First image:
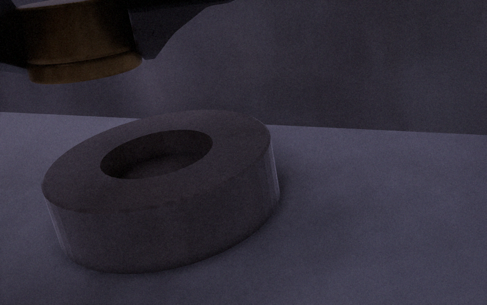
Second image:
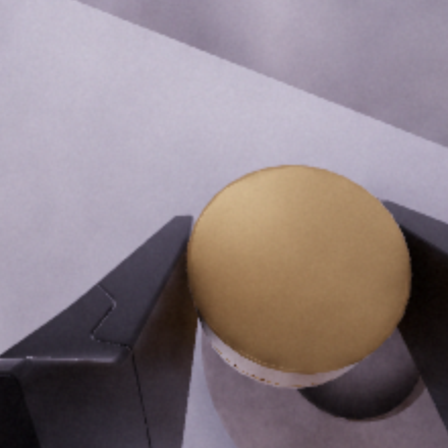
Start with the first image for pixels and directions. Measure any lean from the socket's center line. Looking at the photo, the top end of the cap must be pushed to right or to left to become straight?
left

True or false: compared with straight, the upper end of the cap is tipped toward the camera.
False

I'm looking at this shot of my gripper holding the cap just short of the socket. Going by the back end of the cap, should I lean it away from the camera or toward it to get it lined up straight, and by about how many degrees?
Toward the camera, 4.4°

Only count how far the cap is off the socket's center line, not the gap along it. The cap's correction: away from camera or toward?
Toward the camera.

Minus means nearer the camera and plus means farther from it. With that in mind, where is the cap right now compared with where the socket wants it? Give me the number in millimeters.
+11.3 mm

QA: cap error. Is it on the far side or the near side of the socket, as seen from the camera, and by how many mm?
Far side, 11.3 mm

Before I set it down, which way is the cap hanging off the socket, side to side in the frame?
Left
